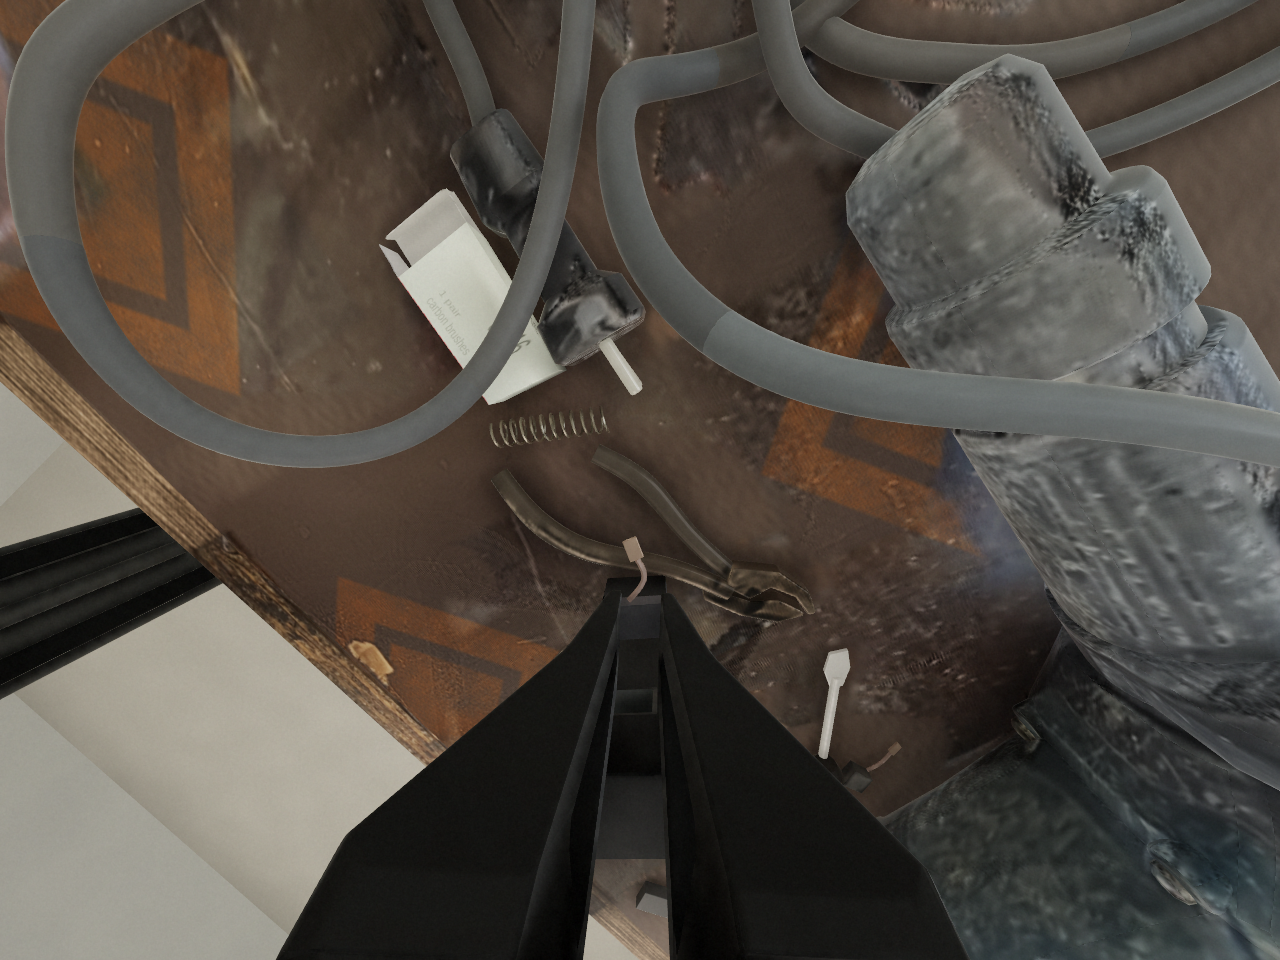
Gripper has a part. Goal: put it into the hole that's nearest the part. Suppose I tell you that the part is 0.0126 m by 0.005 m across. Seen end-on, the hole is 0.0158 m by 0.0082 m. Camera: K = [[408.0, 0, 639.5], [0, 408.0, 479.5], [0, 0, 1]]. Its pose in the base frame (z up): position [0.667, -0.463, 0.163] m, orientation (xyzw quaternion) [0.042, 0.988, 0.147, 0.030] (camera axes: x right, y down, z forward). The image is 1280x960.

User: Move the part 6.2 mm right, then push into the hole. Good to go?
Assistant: Not yet. That move goes the wrong way. Tilt the part's tail end 6.6° left and 6.2° towards the camera, pivoting on its leading end. Twist it 12.1° clockwise, as seen from its tail end. Shift the part 6.2 mm left. Then slide it straight in.

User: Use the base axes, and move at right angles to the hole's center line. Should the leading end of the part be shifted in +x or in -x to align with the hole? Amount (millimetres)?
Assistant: +x, 6.0 mm

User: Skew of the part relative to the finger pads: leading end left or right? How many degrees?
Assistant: Right, 1.6°

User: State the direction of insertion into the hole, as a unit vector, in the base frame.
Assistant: [0.00, 1.00, 0.00]

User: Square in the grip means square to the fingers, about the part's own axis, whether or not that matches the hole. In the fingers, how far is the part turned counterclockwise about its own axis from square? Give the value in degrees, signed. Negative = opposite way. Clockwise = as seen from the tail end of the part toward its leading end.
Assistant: 10.1

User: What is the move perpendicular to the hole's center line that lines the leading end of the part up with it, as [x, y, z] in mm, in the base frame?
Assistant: [6.0, 0.0, 1.8]

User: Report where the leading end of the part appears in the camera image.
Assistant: [639, 634]

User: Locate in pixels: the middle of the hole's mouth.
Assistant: [625, 701]

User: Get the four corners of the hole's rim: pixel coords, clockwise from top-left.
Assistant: [600, 690], [652, 688], [652, 712], [595, 713]

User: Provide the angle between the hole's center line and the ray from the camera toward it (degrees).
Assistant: 45.3°

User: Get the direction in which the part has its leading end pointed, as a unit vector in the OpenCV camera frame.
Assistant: [-0.01, 0.98, 0.17]

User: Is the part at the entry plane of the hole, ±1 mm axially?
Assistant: No

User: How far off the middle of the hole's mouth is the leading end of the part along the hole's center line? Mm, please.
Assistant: 20.9 mm

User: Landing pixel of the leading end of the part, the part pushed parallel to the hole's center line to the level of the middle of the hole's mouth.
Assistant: [646, 695]

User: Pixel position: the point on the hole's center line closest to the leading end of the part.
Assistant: [617, 639]

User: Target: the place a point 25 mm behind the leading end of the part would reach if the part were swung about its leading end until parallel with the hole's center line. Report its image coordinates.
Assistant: [630, 552]
